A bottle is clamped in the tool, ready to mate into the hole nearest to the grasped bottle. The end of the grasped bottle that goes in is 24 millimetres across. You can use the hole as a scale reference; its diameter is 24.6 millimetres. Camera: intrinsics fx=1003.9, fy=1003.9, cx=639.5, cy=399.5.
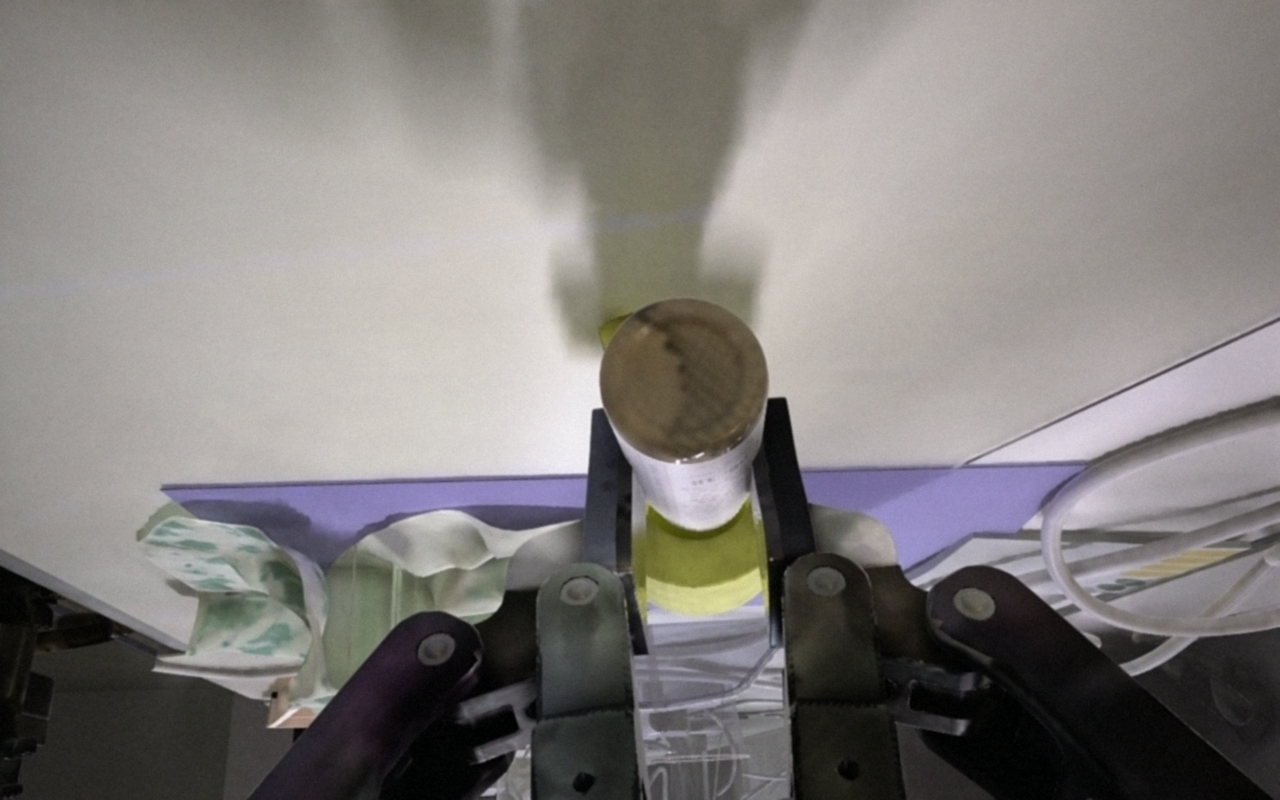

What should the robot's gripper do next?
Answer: Tilt the bottle's rear end 5.0° away from the viewer, pivoting on its leading end. Move the bottle 0.7 mm to the left. Then push it straight in.
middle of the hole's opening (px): [694, 482]
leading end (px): [698, 482]
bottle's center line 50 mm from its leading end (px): [690, 420]
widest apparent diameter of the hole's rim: 116 px
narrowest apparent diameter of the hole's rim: 111 px
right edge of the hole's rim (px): [753, 479]
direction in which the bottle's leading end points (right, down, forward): [0.08, 0.28, 0.96]
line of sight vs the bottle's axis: 11.7°
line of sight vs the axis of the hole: 16.7°
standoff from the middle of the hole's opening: 1.2 mm
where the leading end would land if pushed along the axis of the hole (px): [698, 484]
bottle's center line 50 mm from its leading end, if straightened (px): [693, 394]
